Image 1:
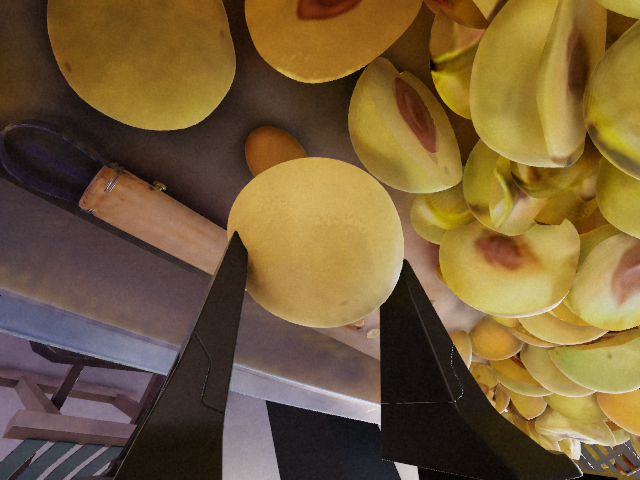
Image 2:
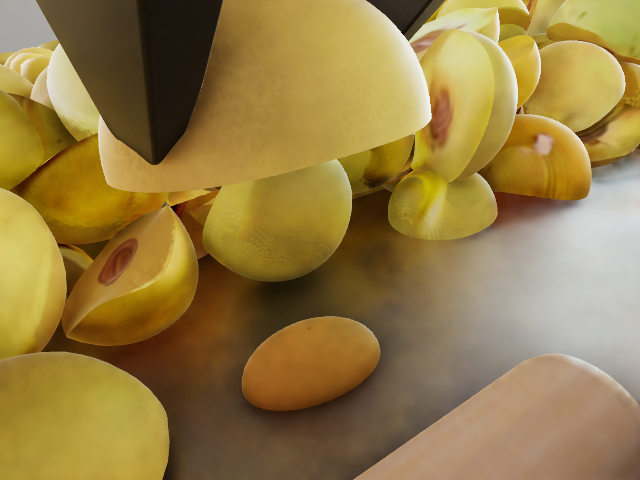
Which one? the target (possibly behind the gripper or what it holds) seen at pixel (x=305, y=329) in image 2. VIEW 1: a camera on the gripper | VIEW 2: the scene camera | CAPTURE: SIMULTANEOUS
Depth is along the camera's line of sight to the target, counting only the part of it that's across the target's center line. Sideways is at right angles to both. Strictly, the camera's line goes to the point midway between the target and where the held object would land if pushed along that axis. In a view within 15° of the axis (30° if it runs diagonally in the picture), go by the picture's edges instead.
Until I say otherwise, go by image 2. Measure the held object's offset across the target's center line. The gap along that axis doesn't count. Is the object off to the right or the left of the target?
It's off to the right.
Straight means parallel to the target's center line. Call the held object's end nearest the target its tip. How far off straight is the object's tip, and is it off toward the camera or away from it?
4°, away from the camera
